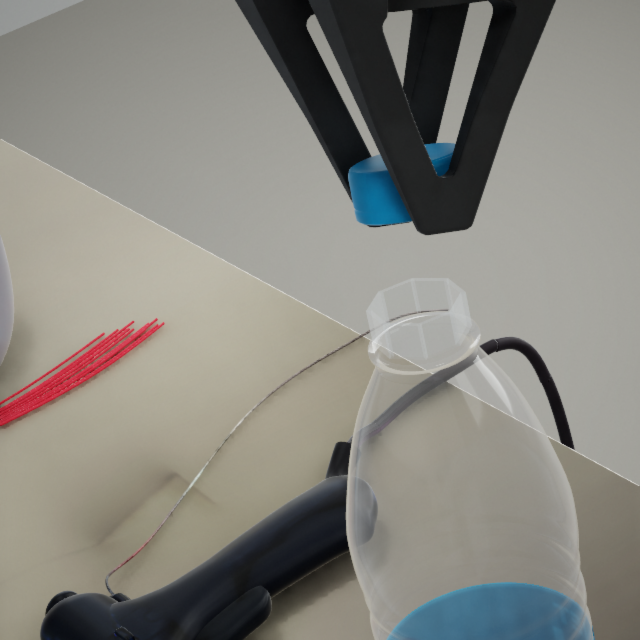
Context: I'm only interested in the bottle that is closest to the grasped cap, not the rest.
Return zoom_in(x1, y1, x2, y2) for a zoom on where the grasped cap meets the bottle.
zoom_in(290, 130, 560, 400)
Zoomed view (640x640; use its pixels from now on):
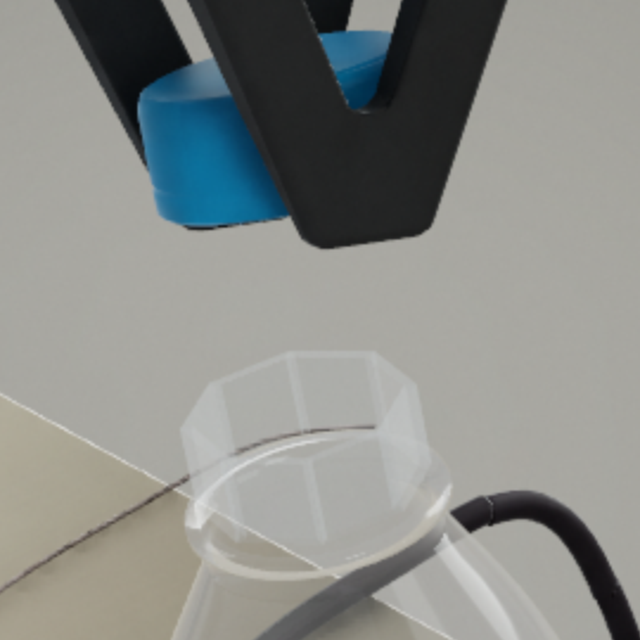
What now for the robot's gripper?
Swing the grasped cap's top 15.5 degrees towards the camera, pivoting on its leading end. Move the grasped cap 5.2 mm left and 7.9 mm towards the camera. Then slide it straight on.
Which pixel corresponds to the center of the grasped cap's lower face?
(299, 186)
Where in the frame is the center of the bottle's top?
(297, 406)
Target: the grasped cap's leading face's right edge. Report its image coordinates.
(441, 156)
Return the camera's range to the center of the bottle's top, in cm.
69.2 cm
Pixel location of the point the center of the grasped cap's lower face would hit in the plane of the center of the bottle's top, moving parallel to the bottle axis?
(335, 365)
